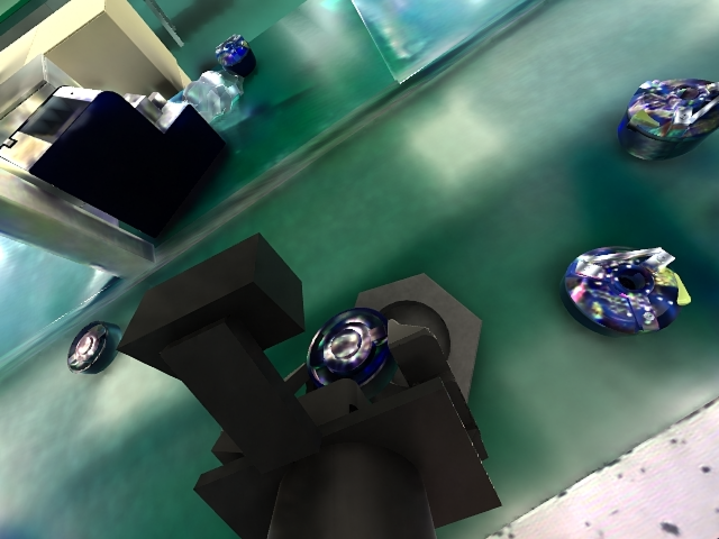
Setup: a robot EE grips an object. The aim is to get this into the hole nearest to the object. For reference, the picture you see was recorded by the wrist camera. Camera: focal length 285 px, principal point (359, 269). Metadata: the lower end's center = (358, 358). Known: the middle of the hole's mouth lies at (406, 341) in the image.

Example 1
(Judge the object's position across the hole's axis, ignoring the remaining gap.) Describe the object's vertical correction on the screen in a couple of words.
Move it up

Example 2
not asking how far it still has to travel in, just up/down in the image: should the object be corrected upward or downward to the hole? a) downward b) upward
b

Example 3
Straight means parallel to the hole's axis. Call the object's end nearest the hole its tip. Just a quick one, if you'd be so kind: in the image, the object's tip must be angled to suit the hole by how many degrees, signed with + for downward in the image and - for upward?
-21°

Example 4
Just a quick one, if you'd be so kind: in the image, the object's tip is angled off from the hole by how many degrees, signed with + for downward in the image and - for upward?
+21°

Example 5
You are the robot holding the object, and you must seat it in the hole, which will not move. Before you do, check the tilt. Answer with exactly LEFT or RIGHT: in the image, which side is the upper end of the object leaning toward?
LEFT

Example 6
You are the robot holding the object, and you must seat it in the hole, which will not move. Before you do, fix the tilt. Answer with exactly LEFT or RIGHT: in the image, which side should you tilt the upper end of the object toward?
RIGHT

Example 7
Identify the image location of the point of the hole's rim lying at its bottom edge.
(409, 387)

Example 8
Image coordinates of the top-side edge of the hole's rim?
(403, 300)

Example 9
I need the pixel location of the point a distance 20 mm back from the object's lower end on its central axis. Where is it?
(346, 344)

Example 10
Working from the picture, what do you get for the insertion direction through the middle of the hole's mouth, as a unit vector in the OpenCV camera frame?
[0.30, 0.39, 0.87]

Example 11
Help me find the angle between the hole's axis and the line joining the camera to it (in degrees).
13°

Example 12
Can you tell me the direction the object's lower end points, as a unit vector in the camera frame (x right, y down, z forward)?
[0.41, 0.67, 0.61]

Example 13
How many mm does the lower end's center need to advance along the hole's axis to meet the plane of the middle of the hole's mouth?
Can't tell exactly when looking along the axis: roughly 12 to 37 mm. A look from the side would help.

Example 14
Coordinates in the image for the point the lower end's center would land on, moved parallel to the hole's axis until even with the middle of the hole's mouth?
(368, 362)

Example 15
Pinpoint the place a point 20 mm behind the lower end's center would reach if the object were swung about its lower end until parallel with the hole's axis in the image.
(349, 354)

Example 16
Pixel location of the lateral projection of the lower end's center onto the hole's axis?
(400, 334)

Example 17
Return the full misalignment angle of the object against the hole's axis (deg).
23°
